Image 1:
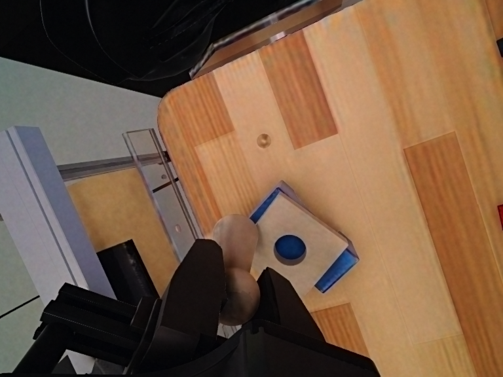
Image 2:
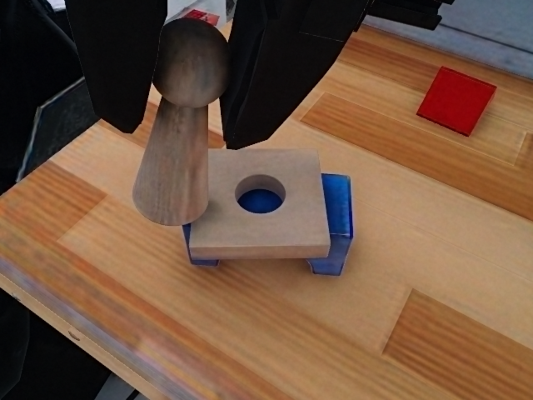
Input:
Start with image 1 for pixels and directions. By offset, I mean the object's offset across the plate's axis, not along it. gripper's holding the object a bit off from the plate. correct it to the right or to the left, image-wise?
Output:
to the right
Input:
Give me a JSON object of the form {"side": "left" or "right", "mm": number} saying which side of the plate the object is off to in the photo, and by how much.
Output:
{"side": "left", "mm": 29.4}
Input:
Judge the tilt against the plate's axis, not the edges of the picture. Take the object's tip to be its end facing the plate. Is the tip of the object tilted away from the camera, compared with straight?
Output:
No
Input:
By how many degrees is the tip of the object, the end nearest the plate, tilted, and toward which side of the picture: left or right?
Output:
13° to the left
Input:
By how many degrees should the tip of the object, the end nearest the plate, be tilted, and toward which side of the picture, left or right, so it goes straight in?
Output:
13° to the right
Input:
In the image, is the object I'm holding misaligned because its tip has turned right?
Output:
No
